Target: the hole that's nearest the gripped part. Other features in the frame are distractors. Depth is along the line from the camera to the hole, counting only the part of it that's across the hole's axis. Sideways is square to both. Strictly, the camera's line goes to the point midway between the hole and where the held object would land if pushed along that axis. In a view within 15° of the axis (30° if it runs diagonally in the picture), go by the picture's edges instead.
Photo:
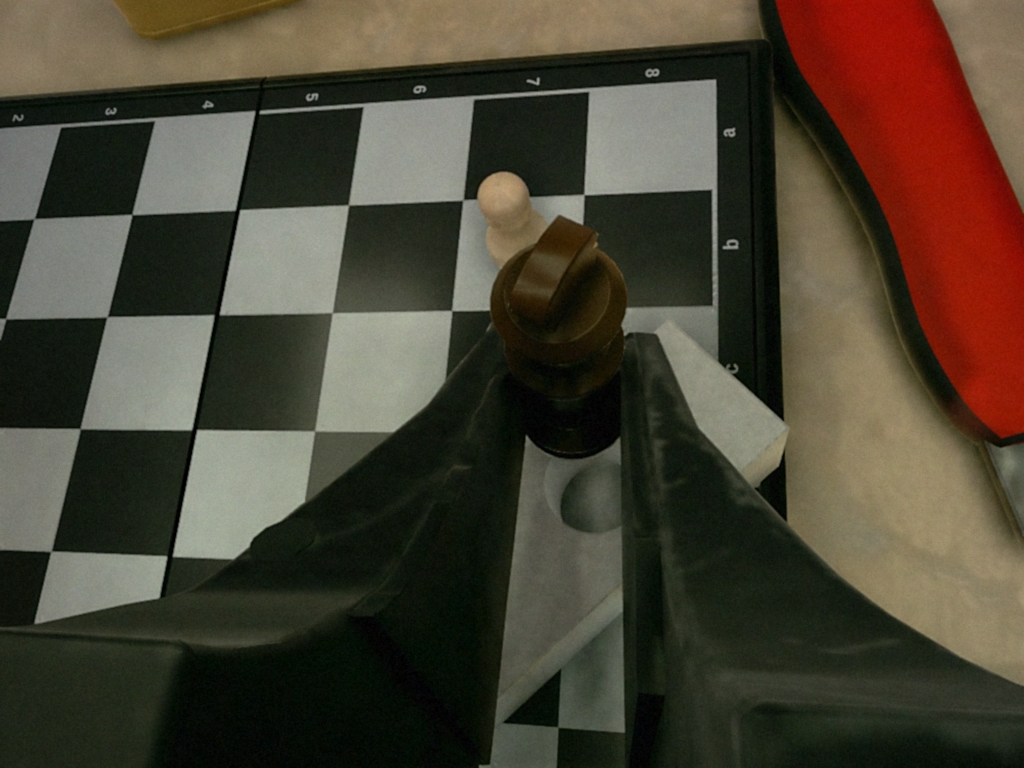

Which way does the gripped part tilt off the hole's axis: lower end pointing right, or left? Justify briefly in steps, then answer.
Lower end at (574, 413)
50 mm back along its center line: (554, 276)
If it were straight, that would be at (519, 280)
The difference has a component of 33.8 px right
At about 8.56 px/mm, that's 33.8 / 8.56 = 3.9 mm
Its tail end leans asin(3.9 / 50) = 4° that way, so its lower end points left
Final answer: left

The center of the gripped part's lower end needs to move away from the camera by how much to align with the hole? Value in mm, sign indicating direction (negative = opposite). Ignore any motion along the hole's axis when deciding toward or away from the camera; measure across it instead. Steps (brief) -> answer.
Lower end at (574, 413), hole at (594, 482)
Gap along the axis ≈ 26.9 mm
Pushed straight in, it lands at (591, 456)
Its miss has a component of 24.8 px farther from the camera
Scale that way ≈ 5.0 px/mm
Offset = 24.8 / 5.0 = 5.0 mm
Final answer: -5.0

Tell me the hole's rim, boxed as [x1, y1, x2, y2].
[544, 434, 645, 532]

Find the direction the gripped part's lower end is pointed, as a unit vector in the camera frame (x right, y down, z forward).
[0.11, 0.35, 0.93]

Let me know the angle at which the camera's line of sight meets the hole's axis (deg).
15°
